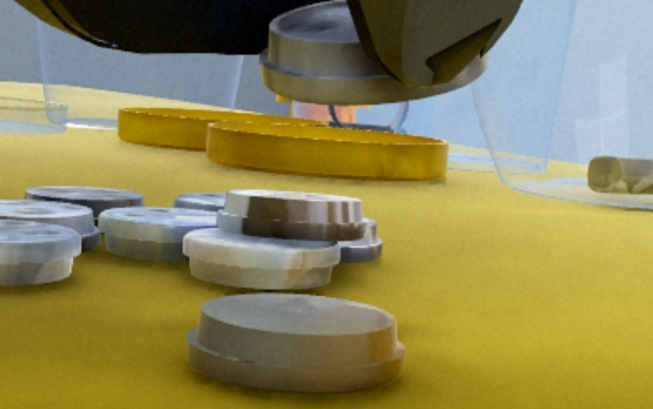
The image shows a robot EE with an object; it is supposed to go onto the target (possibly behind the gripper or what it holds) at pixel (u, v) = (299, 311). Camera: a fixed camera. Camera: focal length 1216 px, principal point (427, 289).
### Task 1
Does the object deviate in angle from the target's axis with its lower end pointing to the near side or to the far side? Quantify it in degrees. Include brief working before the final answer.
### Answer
If it were straight, the object would be seen about 90° from end-on
It's seen about 75° from end-on
Its top leans 90 - 75 = 15° to the near side, so its lower end points to the far side
Answer: 15° to the far side
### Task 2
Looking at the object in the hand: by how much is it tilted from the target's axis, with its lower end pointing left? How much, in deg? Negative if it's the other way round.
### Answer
-9
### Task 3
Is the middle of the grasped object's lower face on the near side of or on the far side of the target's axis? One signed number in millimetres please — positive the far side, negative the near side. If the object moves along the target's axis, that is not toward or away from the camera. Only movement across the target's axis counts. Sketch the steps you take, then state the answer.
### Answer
Lower end at (375, 73), target at (299, 311)
Gap along the axis ≈ 28.4 mm
Pushed straight on, it lands at (359, 316)
Its miss has a component of 1.0 px to the near side
Scale that way ≈ 1.68 px/mm
Offset = 1.0 / 1.68 = 0.6 mm
Answer: -0.6
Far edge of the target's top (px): (302, 293)
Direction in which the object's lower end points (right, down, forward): [0.06, 0.90, 0.42]
